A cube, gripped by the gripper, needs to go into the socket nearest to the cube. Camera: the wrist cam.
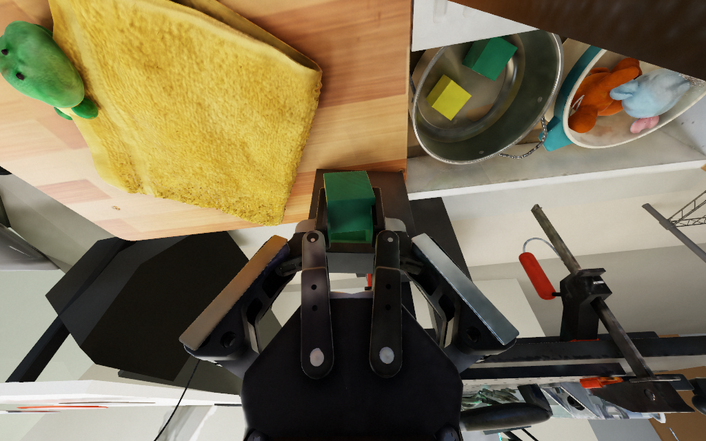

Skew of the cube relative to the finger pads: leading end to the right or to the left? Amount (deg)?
left, 2 degrees
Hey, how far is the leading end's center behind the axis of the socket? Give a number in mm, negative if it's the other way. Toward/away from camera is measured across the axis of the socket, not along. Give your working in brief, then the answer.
Leading end at (347, 216), socket at (348, 224)
Gap along the axis ≈ 19.7 mm
Pushed straight in, it lands at (346, 233)
Its miss has a component of 8.7 px toward the viewer
Scale that way ≈ 0.98 px/mm
Offset = 8.7 / 0.98 = 8.9 mm
So: -8.9
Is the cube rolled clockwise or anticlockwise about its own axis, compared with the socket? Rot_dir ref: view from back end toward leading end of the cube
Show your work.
Across its leading end, its midline runs from (327, 218) to (366, 215)
Matched to the socket, that would run from (327, 216) to (367, 217)
So it's rolled about 9° anticlockwise
So: anticlockwise
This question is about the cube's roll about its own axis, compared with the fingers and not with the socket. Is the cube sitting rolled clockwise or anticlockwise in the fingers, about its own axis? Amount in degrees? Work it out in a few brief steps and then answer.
Across its leading end, its midline runs from (327, 218) to (366, 215)
Square in the fingers, that would run from (327, 216) to (367, 217)
So it's rolled about 8° anticlockwise
So: anticlockwise, 8 degrees
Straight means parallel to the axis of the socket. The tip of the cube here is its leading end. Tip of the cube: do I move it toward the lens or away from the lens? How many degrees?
Away from the lens, 4°
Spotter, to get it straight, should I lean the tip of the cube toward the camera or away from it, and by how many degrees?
Away from the camera, 4°
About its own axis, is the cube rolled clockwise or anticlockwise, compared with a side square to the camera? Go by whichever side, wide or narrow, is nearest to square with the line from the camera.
anticlockwise
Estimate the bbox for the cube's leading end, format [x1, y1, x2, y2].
[325, 202, 371, 234]
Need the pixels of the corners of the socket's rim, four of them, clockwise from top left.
(330, 209), (367, 210), (368, 240), (328, 239)
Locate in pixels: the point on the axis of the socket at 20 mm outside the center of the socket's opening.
(349, 207)
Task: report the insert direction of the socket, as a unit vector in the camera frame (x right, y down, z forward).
[-0.05, 0.64, 0.77]
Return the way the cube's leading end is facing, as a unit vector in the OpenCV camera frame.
[-0.04, 0.69, 0.72]
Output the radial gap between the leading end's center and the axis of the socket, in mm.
9.0 mm
